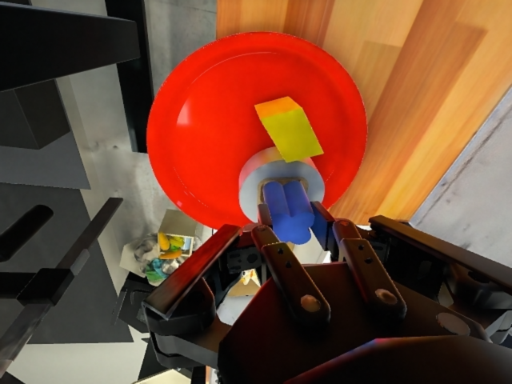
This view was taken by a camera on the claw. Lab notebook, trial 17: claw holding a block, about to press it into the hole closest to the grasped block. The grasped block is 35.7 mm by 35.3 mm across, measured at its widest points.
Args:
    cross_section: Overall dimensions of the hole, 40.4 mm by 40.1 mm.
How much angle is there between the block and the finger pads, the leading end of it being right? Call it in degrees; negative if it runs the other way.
-0.4
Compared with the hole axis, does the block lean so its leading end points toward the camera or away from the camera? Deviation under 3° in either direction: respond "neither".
neither
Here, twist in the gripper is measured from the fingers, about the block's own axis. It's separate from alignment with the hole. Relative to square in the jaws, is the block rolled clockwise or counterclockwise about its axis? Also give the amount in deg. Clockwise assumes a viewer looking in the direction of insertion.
1.7° clockwise
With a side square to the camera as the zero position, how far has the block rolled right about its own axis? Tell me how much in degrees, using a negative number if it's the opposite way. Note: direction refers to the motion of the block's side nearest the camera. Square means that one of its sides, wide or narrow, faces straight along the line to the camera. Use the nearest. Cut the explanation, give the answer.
15.7
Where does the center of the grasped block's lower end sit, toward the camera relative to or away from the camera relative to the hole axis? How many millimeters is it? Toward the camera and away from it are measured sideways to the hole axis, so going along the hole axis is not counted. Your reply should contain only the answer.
4 mm toward
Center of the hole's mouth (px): (282, 198)
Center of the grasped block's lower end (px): (282, 197)
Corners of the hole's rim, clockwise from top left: (260, 180), (306, 179), (300, 213), (259, 215)
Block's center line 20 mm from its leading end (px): (285, 212)
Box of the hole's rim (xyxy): [259, 179, 306, 215]
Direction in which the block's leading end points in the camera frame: [-0.06, -0.61, 0.79]
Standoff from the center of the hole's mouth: 3 mm
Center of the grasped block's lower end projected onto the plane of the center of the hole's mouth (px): (281, 194)
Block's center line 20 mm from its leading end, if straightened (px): (286, 212)
